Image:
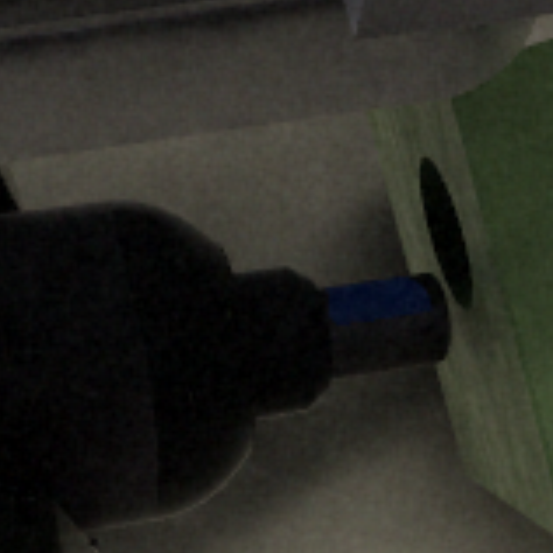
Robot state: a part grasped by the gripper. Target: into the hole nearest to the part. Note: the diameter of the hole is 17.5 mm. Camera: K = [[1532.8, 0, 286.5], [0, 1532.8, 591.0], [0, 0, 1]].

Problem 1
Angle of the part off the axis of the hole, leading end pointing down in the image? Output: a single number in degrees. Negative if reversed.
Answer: 9

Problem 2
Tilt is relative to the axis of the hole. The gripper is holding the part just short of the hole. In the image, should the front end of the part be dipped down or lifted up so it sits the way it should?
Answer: up

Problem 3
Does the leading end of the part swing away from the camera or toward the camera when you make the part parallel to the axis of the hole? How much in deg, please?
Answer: 8 degrees toward

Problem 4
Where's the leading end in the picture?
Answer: (436, 317)

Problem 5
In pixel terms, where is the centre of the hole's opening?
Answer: (445, 234)

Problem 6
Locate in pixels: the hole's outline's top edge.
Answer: (423, 157)

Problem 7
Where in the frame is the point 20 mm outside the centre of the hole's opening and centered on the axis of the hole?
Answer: (276, 288)

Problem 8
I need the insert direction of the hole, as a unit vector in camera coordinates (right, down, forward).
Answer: [0.95, -0.31, 0.04]

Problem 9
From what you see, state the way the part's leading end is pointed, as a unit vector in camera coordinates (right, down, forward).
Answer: [0.96, -0.18, 0.20]

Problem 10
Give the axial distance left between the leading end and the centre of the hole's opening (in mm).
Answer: 3.1

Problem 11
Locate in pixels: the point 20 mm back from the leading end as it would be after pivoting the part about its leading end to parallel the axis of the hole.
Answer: (270, 370)

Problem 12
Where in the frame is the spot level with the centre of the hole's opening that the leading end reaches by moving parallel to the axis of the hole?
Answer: (461, 309)

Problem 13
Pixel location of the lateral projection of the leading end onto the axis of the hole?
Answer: (418, 242)

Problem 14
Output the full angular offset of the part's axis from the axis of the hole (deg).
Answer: 12
